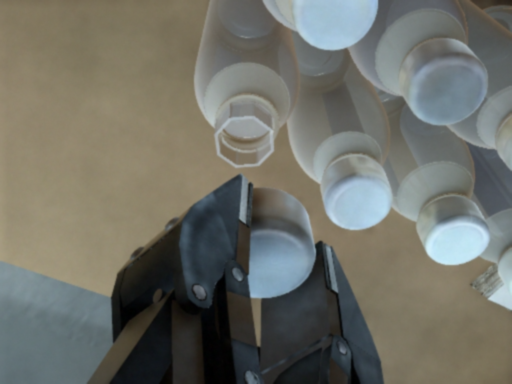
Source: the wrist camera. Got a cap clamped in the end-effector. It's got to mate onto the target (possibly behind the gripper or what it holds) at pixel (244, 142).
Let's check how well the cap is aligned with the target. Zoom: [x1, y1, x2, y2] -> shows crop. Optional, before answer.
[150, 40, 400, 290]
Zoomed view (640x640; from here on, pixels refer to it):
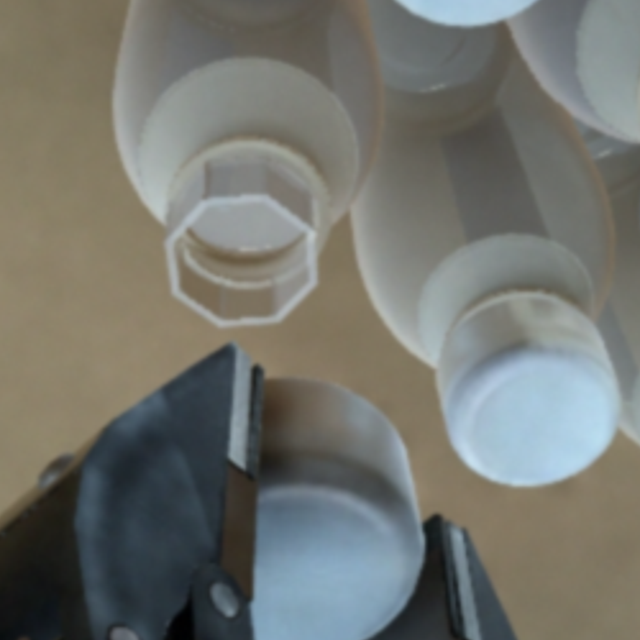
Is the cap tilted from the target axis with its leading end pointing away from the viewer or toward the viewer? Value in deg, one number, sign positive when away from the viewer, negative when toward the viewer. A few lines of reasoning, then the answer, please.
Leading end at [283, 479]
10 mm back along its center line: [288, 528]
If it were straight, that would be at [285, 530]
The difference has a component of 2.1 px toward the viewer
At about 6.1 px/mm, that's 2.1 / 6.1 = 0.3 mm
Its rear end leans asin(0.3 / 10) = 2° that way, so its leading end points away from the viewer
Answer: +2
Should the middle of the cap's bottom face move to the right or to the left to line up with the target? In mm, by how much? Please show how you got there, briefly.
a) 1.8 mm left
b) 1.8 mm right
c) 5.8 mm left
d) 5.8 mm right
Leading end at [283, 479], target at [241, 262]
Gap along the axis ≈ 61.8 mm
Pushed straight on, it lands at [276, 246]
Its miss has a component of 34.3 px to the right
Scale that way ≈ 5.92 px/mm
Offset = 34.3 / 5.92 = 5.8 mm
Answer: c
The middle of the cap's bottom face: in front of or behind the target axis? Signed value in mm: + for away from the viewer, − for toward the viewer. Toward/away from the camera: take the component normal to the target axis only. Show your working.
Leading end at [283, 479], target at [241, 262]
Gap along the axis ≈ 61.8 mm
Pushed straight on, it lands at [276, 246]
Its miss has a component of 15.8 px toward the viewer
Scale that way ≈ 5.18 px/mm
Offset = 15.8 / 5.18 = 3.1 mm
Answer: -3.1
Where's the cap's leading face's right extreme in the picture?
[408, 474]
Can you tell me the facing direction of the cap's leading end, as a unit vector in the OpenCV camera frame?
[-0.06, -0.55, 0.83]
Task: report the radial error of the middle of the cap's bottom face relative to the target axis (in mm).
6.5
